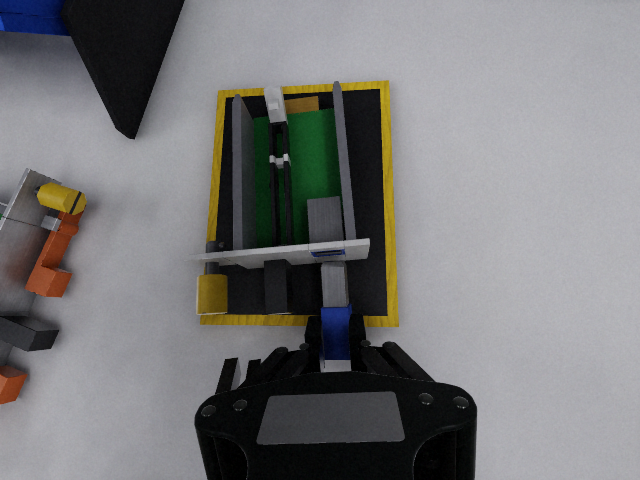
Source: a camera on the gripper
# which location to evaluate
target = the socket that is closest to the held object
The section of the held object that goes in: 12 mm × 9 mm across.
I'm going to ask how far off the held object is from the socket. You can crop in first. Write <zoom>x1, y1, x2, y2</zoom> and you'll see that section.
<zoom>280, 220, 400, 340</zoom>
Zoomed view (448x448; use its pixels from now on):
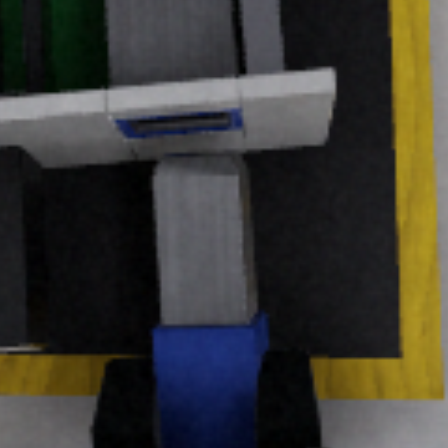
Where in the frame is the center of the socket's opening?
(180, 124)
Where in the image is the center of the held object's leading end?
(199, 152)
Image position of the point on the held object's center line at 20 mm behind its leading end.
(209, 297)
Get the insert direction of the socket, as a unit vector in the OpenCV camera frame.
[-0.07, -0.97, 0.24]
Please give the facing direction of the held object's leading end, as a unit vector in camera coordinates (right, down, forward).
[-0.07, -1.00, 0.02]
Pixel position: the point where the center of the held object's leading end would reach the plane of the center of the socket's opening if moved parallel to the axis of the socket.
(197, 127)
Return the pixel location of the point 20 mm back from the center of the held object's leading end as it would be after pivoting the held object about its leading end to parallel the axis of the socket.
(211, 299)
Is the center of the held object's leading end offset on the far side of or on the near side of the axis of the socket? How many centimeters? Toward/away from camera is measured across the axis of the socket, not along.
Hard to tell from this view: probably between 0.50 cm to the near side and 0.70 cm to the far side. I'd look again from closer, or from another side.
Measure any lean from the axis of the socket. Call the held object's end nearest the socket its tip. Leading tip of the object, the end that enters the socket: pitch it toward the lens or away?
Away
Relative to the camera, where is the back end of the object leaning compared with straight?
Away from the camera
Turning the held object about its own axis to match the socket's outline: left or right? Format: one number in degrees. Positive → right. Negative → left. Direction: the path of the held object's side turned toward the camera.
8
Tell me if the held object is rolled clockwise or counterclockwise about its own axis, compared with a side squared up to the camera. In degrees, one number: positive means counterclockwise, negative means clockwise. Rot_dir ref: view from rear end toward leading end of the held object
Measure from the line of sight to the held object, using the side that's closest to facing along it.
11
